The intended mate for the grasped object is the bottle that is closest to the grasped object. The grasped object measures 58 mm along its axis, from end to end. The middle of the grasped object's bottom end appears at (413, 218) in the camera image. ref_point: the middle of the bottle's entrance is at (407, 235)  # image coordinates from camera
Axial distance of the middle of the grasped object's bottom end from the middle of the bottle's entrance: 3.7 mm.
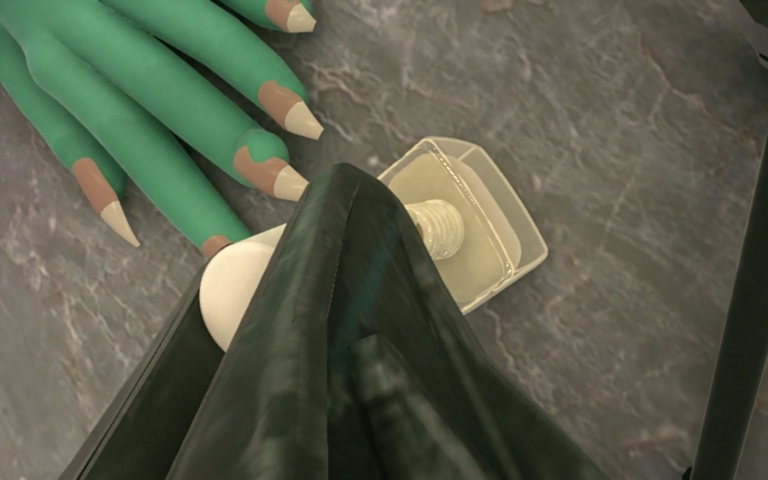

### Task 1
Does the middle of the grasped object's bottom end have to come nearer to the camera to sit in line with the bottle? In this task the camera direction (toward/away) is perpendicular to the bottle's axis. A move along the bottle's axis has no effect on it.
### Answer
No

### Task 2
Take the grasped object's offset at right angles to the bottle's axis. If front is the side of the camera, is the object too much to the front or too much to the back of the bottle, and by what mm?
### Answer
Too much to the front, 3.2 mm.

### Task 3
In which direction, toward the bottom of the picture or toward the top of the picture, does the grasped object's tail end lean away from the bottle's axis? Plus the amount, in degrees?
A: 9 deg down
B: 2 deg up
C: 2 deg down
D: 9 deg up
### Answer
A

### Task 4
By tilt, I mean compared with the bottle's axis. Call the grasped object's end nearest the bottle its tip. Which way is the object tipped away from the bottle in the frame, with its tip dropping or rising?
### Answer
rising

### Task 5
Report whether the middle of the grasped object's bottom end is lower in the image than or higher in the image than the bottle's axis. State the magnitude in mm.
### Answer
3.1 mm higher

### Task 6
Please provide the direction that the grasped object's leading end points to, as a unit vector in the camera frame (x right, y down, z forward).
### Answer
[0.36, -0.21, 0.91]

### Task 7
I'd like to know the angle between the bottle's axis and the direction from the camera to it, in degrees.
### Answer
25

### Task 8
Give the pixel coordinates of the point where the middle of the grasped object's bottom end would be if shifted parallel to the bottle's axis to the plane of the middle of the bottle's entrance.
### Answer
(421, 217)

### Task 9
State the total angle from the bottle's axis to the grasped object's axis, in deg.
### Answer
10
